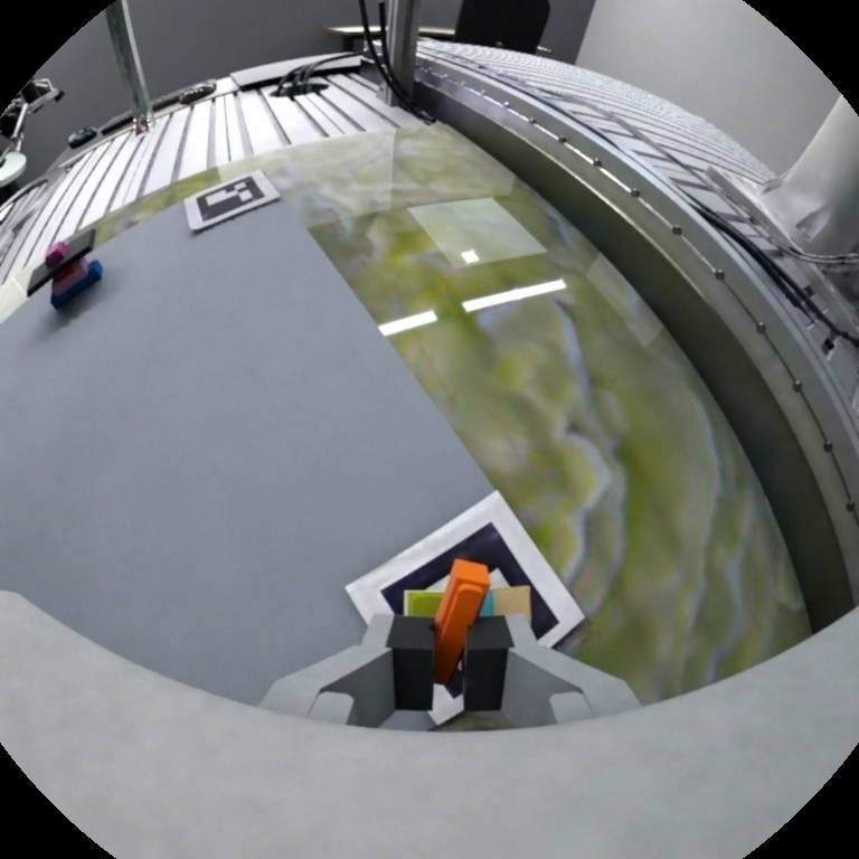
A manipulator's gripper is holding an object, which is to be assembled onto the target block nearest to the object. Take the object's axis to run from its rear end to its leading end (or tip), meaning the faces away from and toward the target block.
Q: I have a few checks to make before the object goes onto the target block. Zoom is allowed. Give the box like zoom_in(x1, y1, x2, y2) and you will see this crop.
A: zoom_in(330, 490, 540, 700)
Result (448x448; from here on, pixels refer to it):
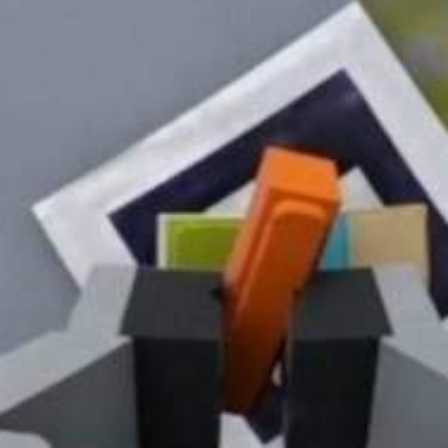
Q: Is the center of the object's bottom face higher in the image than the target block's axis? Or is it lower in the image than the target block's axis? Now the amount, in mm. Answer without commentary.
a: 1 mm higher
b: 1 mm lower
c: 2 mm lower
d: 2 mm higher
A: d
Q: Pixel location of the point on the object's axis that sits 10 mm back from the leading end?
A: (262, 316)
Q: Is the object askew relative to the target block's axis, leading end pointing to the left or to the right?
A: Right
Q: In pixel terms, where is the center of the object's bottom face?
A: (260, 267)
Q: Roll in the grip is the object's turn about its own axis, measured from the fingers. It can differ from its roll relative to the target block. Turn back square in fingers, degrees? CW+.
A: -15°
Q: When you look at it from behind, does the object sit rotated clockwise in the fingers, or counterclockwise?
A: clockwise
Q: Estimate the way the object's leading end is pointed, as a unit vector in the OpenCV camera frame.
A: [0.04, -0.08, 1.00]
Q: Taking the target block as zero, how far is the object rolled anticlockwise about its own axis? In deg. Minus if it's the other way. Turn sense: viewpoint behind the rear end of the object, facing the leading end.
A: -14
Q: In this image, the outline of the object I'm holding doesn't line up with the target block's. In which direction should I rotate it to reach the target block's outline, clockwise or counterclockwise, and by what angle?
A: Counterclockwise, 14°.
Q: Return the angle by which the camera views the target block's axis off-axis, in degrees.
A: 9°
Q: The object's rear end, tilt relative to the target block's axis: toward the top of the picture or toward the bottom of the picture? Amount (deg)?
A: Down, 29°
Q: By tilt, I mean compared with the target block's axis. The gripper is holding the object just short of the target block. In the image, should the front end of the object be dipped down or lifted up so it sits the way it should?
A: down
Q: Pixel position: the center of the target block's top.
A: (225, 272)
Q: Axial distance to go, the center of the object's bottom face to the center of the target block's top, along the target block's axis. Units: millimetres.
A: Can't tell exactly from nearly end-on: probably 14 to 26 mm. A side view would help.
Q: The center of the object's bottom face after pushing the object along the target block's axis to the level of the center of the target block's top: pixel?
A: (240, 257)
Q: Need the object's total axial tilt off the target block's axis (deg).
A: 30°
